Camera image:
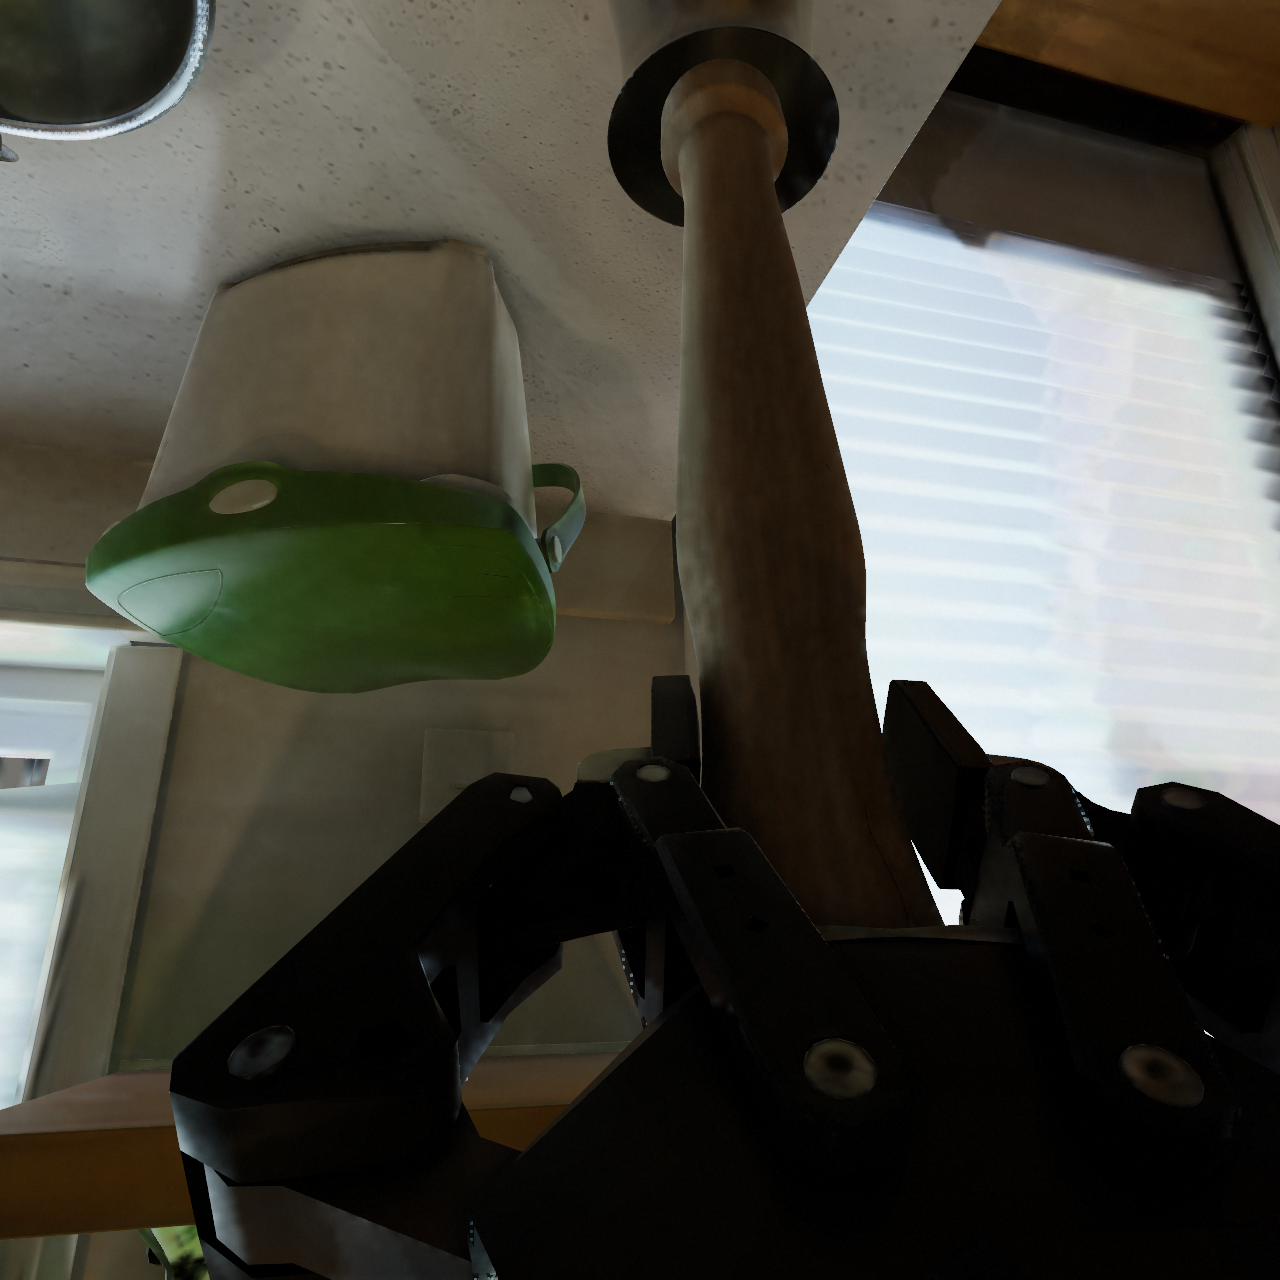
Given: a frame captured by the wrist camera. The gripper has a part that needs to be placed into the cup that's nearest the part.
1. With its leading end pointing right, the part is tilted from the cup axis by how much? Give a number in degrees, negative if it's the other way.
-1

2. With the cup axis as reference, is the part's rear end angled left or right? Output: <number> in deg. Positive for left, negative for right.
-1

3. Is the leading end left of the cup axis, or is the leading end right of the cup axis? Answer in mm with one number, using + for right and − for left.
0

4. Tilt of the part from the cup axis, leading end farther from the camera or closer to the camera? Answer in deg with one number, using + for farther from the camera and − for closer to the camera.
14

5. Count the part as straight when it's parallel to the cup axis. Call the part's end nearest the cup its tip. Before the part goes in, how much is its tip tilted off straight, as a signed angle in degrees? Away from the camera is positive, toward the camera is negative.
+14°

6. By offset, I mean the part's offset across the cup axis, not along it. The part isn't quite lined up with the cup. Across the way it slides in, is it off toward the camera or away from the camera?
toward

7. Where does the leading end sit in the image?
(720,122)

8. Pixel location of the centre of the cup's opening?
(722,139)

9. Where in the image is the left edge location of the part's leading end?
(661,130)

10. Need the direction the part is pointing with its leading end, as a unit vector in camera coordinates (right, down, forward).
[0.00, -0.82, 0.57]

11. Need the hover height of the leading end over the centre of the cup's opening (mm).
10 mm

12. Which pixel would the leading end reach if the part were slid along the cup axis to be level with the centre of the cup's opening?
(719,99)

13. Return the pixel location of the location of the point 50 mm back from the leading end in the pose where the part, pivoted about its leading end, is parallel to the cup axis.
(728,239)
